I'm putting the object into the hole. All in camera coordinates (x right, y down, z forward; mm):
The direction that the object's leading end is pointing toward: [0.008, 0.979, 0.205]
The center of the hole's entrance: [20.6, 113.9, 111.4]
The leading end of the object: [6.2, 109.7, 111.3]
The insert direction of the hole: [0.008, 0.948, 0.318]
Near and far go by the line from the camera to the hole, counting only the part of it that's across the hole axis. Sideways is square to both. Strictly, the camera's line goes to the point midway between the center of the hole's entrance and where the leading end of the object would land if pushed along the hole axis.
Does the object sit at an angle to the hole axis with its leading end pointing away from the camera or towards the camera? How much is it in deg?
towards, 7°
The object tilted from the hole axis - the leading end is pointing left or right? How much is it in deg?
right, 1°
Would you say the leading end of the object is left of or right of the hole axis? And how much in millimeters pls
left, 14 mm
